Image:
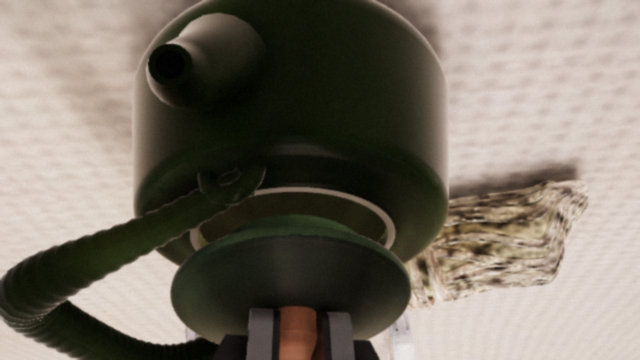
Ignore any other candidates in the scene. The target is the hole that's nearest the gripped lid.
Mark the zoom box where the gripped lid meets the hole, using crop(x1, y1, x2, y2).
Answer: crop(90, 50, 400, 360)
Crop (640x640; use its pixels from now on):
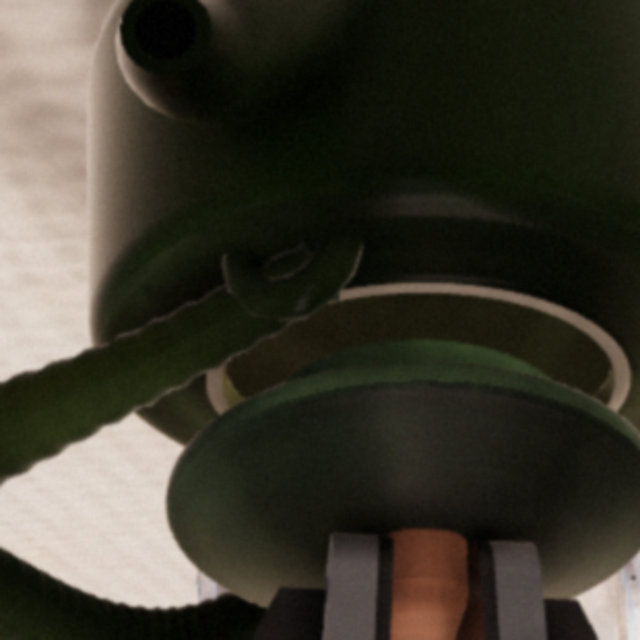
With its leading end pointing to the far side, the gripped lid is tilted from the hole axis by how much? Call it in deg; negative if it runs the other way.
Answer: +9
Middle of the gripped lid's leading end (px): [417, 436]
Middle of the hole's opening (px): [420, 396]
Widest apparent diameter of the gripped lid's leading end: 319 px
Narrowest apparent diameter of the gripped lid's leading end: 178 px
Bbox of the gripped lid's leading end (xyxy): [256, 337, 575, 515]
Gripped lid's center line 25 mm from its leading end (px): [419, 618]
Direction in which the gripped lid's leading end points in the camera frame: [-0.05, -0.74, 0.67]
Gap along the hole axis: 5.6 mm
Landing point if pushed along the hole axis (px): [417, 398]
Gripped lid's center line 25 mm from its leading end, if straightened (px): [418, 630]
